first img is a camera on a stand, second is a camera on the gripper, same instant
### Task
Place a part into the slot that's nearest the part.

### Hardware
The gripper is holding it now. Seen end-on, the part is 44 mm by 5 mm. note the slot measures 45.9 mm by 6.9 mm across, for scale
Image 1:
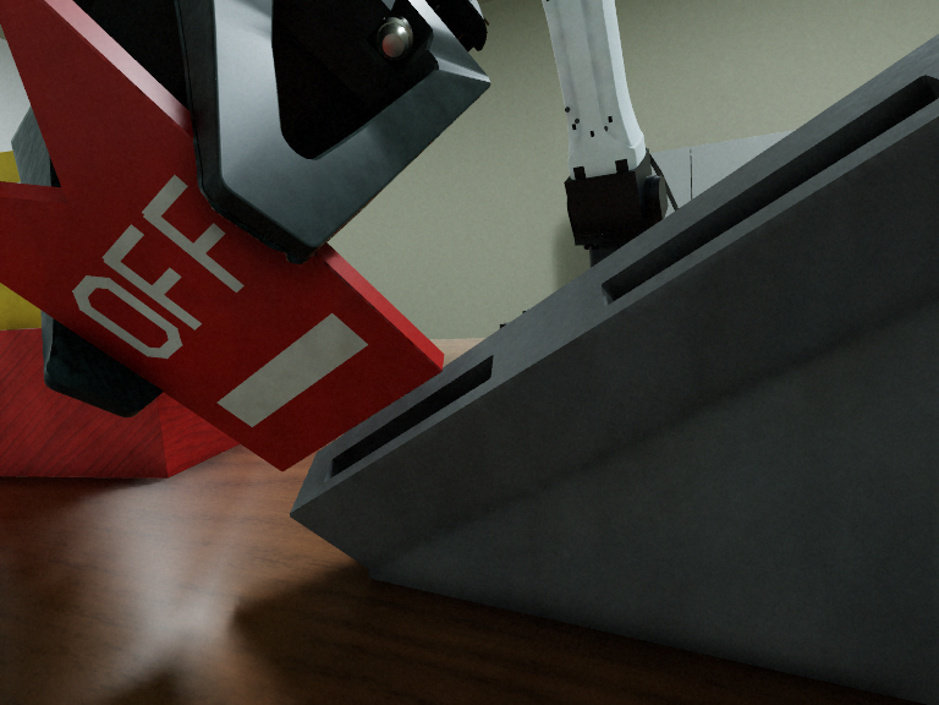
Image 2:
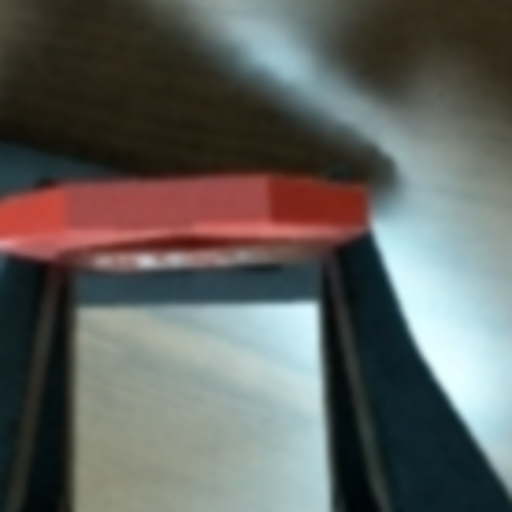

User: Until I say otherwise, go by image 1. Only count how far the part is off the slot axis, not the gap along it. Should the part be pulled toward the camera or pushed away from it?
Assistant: pulled
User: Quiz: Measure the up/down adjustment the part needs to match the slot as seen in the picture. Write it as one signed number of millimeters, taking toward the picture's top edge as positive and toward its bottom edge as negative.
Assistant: +4 mm
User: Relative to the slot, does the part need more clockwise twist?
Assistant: Yes.
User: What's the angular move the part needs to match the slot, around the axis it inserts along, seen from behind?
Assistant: 2 degrees clockwise
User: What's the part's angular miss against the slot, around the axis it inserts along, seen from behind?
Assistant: 2 degrees counterclockwise
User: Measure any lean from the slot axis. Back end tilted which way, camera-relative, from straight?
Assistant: Toward the camera.
